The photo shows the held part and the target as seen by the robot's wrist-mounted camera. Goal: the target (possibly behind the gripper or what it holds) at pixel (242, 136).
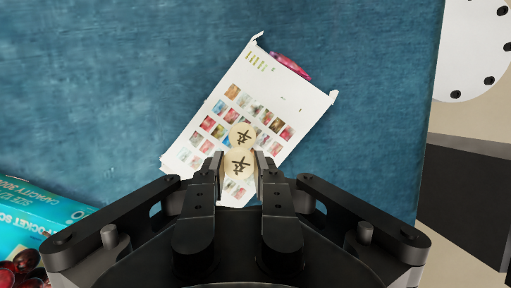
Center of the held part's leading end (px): (239, 161)
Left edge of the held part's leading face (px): (223, 161)
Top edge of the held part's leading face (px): (239, 146)
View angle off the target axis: 9°
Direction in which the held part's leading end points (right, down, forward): [-0.02, -0.25, 0.97]
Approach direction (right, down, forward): [-0.02, -0.16, 0.99]

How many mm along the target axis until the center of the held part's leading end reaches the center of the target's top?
Hard to tell when looking along the axis: about 14 to 33 mm. A look from the side would help.
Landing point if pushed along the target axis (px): (239, 154)

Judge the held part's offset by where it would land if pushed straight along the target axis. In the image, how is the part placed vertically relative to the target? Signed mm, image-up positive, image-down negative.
-17 mm

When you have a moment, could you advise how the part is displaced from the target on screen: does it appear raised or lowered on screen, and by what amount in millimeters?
Lowered, 17 mm

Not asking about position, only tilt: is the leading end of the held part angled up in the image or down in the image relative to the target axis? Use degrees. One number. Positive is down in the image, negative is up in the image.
-5

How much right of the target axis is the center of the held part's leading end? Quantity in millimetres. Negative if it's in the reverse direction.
-3

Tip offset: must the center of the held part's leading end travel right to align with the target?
Yes
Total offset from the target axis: 17 mm
